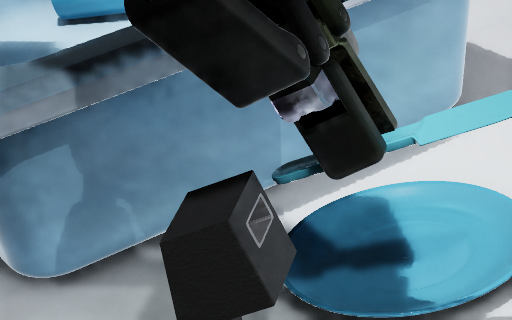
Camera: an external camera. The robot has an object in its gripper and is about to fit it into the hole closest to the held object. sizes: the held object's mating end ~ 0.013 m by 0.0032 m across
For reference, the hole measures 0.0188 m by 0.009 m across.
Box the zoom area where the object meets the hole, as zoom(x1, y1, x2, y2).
zoom(160, 100, 380, 320)
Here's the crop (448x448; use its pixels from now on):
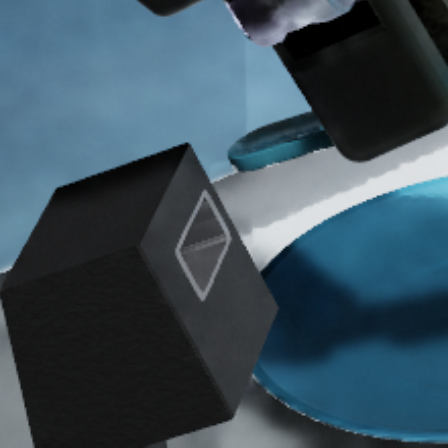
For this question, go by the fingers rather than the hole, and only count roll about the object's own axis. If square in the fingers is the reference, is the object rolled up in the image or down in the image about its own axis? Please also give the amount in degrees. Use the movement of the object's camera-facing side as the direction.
Up, 3°
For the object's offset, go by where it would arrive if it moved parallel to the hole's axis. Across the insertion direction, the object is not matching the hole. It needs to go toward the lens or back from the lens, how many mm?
Toward the lens, 5.6 mm.
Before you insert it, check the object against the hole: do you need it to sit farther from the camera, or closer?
Closer
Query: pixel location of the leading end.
[231, 156]
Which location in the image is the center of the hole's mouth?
[203, 244]
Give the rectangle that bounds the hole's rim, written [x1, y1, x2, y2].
[178, 195, 228, 295]
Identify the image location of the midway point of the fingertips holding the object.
[423, 110]
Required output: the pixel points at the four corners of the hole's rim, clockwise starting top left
[204, 195], [228, 238], [202, 295], [178, 251]
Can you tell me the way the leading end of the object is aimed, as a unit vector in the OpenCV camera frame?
[-0.87, 0.27, 0.40]
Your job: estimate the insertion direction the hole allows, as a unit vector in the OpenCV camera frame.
[-0.86, 0.30, 0.40]
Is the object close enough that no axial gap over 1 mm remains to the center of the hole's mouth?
No
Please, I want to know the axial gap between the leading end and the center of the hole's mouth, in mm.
7.5 mm
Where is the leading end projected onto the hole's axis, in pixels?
[242, 231]
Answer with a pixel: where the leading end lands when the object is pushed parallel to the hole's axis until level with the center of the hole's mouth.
[192, 169]
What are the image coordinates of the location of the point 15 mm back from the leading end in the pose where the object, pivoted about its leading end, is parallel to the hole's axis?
[309, 129]
